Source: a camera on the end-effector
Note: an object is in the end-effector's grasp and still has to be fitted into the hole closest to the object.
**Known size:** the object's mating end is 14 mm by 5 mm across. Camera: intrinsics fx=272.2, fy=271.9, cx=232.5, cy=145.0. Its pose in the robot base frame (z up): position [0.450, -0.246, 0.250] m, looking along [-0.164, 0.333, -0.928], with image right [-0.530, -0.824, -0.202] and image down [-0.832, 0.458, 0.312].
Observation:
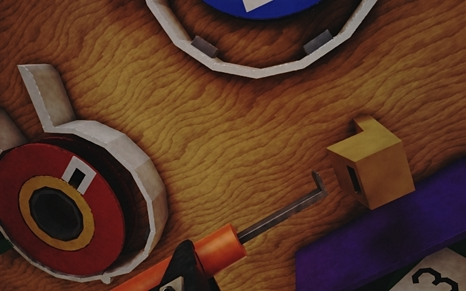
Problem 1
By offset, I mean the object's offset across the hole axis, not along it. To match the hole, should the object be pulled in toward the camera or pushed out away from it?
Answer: Pulled in

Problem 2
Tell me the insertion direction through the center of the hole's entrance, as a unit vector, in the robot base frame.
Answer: [-0.15, -0.93, -0.33]

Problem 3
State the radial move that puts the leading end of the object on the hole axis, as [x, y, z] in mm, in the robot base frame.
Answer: [-2.8, -2.3, 7.7]

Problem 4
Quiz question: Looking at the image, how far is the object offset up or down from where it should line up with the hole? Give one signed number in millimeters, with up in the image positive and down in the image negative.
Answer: +5.9 mm

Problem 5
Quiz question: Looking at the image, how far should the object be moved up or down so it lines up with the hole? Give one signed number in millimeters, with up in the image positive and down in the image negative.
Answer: -5.9 mm

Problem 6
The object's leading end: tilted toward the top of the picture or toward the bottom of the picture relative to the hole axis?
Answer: up

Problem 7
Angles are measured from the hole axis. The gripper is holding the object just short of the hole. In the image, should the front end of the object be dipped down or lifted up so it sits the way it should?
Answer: down

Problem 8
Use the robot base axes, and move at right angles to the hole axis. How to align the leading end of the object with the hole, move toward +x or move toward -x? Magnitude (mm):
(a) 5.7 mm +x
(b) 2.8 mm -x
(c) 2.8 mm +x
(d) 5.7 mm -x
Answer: b

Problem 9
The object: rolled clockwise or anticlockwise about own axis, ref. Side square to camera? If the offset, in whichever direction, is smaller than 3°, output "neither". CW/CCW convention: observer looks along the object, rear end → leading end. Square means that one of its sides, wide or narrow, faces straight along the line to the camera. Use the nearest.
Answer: clockwise

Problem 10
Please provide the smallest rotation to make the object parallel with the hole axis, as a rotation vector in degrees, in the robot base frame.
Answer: [-2, 2, -4]

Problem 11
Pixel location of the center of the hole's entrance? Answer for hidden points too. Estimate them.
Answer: [354, 181]

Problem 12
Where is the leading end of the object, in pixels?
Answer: [321, 182]

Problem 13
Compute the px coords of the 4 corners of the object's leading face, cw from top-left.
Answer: [314, 169], [318, 172], [329, 195], [324, 191]

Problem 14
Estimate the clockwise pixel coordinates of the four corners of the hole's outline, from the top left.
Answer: [346, 165], [353, 168], [363, 197], [355, 192]

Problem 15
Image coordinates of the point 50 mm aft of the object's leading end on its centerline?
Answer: [234, 231]

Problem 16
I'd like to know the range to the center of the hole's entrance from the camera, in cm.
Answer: 14.2 cm

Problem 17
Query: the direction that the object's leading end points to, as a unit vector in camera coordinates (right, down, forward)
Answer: [0.87, -0.48, 0.04]

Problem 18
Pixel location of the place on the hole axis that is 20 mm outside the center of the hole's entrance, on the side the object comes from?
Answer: [316, 198]

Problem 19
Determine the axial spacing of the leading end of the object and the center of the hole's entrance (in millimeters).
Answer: 12.6 mm

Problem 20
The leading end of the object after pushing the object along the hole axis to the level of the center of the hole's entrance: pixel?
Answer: [344, 171]

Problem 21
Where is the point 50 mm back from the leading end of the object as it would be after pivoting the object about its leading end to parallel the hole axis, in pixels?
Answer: [230, 223]
